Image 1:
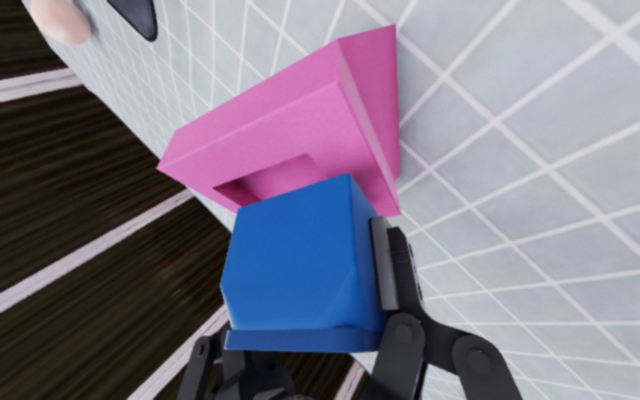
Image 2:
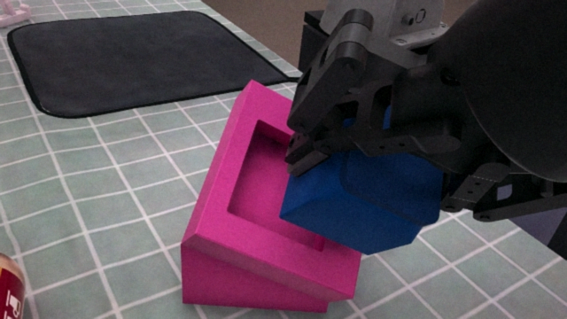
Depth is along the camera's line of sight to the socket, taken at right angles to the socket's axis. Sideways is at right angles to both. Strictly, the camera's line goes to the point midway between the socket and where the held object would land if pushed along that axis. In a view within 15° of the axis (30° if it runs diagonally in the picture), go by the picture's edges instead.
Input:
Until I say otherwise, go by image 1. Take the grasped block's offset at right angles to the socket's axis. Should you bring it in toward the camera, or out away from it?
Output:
Out away from it

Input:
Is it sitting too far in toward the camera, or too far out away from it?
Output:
Too far in toward the camera

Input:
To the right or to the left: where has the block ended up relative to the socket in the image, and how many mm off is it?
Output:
To the right, 18 mm

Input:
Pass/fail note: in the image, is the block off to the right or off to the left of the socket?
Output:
Off to the right

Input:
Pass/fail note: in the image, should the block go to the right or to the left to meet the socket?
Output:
To the left
